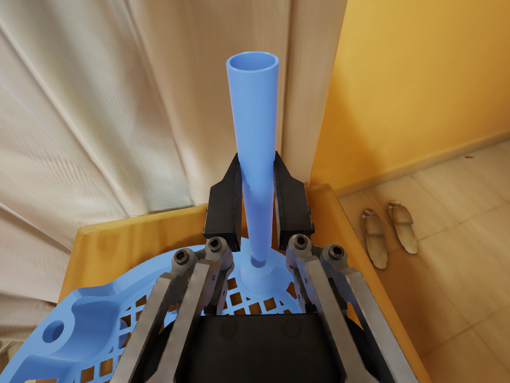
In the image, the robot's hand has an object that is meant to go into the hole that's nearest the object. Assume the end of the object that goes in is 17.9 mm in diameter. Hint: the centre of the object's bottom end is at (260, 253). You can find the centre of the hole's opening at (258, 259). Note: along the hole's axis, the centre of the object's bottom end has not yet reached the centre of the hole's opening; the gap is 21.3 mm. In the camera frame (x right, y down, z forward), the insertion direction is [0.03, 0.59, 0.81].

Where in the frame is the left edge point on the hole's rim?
(250, 259)

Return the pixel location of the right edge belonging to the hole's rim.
(267, 259)

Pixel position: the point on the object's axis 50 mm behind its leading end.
(259, 229)

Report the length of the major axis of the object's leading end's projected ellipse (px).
17 px

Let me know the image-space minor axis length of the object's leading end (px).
16 px

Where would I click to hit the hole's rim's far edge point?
(258, 251)

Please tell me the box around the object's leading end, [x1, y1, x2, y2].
[252, 245, 269, 261]

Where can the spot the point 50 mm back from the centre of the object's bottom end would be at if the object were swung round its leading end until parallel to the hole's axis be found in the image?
(260, 232)

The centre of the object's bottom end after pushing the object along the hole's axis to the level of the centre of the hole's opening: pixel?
(261, 259)

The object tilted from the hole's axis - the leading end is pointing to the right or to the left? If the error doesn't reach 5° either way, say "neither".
neither

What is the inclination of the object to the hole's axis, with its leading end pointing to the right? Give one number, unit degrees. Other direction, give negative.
0

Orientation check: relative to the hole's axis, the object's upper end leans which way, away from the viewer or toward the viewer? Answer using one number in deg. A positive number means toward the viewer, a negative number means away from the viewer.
-4

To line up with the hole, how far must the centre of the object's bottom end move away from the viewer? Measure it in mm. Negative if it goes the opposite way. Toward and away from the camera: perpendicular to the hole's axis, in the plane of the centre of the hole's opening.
1
